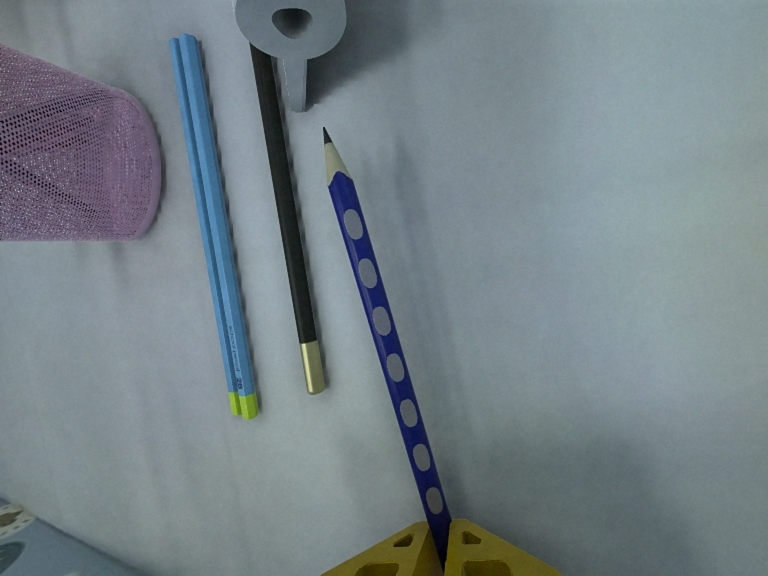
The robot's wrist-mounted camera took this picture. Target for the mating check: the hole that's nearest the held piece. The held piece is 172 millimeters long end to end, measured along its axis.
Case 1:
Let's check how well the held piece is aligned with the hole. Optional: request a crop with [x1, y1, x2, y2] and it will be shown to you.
[140, 0, 460, 320]
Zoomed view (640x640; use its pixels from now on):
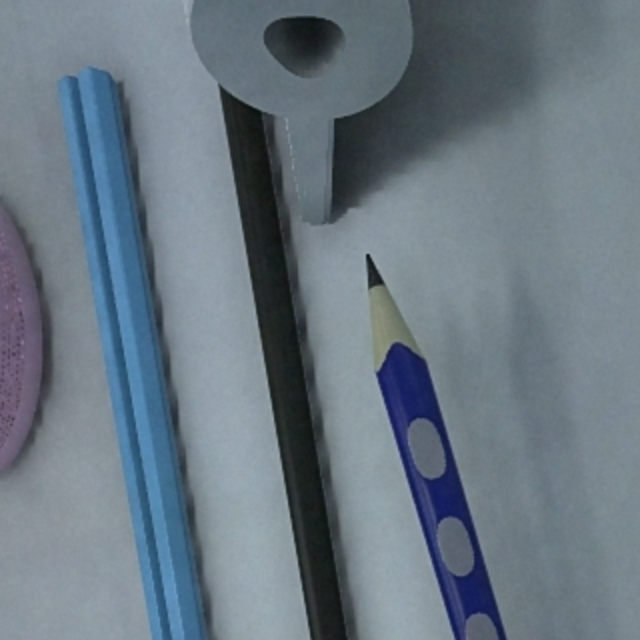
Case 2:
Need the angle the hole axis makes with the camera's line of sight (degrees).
52
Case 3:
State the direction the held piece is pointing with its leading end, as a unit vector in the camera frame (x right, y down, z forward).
[-0.28, -0.96, -0.08]
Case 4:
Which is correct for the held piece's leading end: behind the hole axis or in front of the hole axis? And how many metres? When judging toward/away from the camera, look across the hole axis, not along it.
0.008 m behind
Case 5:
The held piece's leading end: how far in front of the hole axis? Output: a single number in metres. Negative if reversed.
-0.008
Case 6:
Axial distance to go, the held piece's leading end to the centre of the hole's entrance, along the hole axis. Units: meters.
0.021 m
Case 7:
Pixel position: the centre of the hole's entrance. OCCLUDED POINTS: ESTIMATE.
(306, 46)
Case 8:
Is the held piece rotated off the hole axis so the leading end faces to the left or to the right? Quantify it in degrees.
8° left
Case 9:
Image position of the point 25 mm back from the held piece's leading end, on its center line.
(419, 432)
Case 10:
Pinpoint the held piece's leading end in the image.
(367, 254)
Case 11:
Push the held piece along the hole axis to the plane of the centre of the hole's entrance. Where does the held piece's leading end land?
(342, 92)
